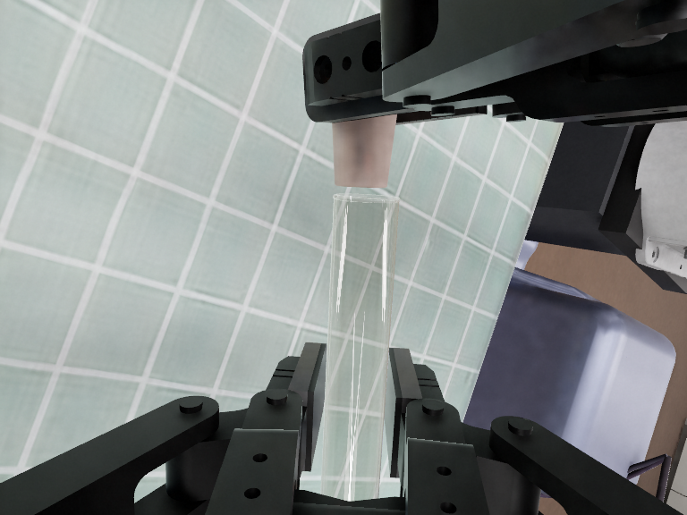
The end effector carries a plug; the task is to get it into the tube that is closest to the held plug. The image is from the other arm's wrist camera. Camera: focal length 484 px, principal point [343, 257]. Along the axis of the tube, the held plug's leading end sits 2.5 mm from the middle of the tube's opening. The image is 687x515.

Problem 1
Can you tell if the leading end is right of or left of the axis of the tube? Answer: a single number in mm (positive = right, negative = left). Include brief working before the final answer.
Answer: Leading end at [360, 186], tube at [366, 196]
Gap along the axis ≈ 2.5 mm
Pushed straight in, it lands at [360, 195]
Its miss has a component of 6.3 px left
Scale that way ≈ 3.43 px/mm
Offset = 6.3 / 3.43 = 1.8 mm
=> -1.8

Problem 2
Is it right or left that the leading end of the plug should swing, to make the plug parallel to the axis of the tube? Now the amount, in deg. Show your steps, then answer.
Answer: Leading end at [360, 186]
10 mm back along its center line: [362, 152]
If it were straight, that would be at [362, 152]
The difference has a component of 0.3 px left
At about 3.46 px/mm, that's 0.3 / 3.46 = 0.1 mm
Its back end leans asin(0.1 / 10) = 1° that way, so its leading end points right
=> Left, 1 degree
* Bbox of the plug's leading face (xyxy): [334, 185, 387, 188]
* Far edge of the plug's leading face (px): [360, 186]
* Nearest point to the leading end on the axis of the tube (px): [367, 187]
